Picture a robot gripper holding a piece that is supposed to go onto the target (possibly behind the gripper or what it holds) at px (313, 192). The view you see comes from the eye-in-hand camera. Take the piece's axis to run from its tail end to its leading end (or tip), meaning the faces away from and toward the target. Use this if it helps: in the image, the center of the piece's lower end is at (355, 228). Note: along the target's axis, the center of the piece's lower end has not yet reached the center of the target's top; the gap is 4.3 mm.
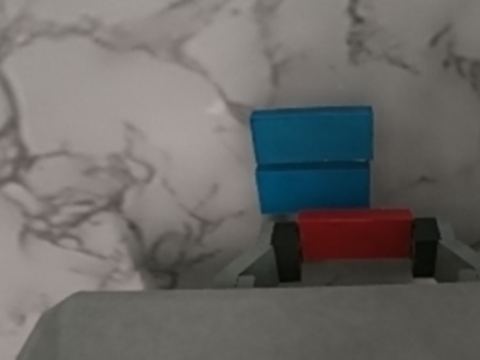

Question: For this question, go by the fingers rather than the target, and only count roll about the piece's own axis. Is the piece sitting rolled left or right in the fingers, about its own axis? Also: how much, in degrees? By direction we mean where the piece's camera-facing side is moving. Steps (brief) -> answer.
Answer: Across its leading end, its midline runs from (300, 229) to (409, 227)
Square in the fingers, that would run from (300, 230) to (410, 227)
So it's rolled about 1° right
Final answer: 1 degree right
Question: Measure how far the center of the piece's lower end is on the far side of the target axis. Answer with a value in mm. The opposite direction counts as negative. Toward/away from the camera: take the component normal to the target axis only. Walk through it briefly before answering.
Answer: Leading end at (355, 228), target at (313, 192)
Gap along the axis ≈ 4.3 mm
Pushed straight on, it lands at (354, 222)
Its miss has a component of 28.7 px farther from the camera
Scale that way ≈ 2.09 px/mm
Offset = 28.7 / 2.09 = 13.7 mm
Final answer: 13.7
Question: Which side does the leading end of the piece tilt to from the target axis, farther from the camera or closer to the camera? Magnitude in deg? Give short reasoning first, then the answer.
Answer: If it were straight, the piece would be seen about 38° from end-on
It's seen about 38° from end-on
Its tail end leans 38 - 38 = 0°
Final answer: 0 degrees
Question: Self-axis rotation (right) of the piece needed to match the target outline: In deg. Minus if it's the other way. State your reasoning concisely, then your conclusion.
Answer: Across its leading end, its midline runs from (300, 229) to (409, 227)
Matched to the target, that would run from (300, 229) to (409, 228)
So it's rolled about 0°
Final answer: 0
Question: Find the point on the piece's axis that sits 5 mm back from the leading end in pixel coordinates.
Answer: (355, 236)
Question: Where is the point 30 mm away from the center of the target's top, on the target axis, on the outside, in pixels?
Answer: (309, 243)
